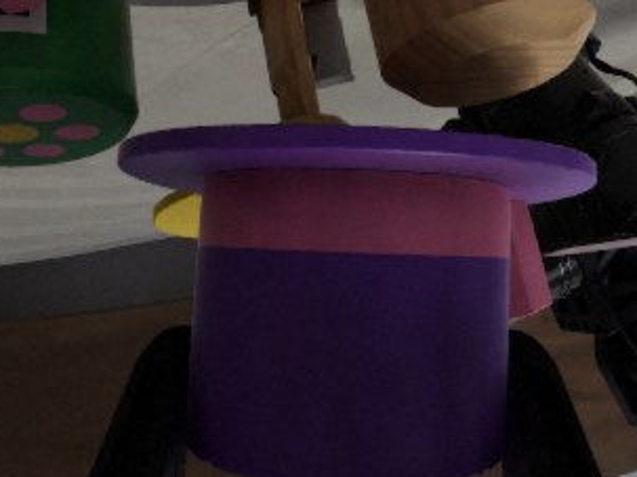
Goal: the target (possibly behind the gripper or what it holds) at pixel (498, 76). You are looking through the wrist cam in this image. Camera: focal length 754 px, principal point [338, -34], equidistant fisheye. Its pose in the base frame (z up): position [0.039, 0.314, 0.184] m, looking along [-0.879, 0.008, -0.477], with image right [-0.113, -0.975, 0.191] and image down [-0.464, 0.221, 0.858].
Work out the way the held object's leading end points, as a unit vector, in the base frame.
[0.07, -0.24, -0.97]

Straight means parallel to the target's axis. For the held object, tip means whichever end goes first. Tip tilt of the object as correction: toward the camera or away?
As correction, the tip should be tilted 3° away from the camera.

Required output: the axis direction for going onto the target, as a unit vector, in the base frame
[0.00, 0.00, -1.00]

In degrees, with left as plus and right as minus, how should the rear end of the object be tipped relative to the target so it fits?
-14°

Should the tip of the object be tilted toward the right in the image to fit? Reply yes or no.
no

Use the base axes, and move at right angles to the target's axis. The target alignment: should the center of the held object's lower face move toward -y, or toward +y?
-y
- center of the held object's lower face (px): [356, 172]
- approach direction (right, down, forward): [-0.19, -0.86, 0.48]
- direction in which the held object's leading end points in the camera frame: [0.04, -0.91, 0.40]
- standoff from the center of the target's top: 10.3 mm
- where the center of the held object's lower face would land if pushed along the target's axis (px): [344, 113]
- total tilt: 15°
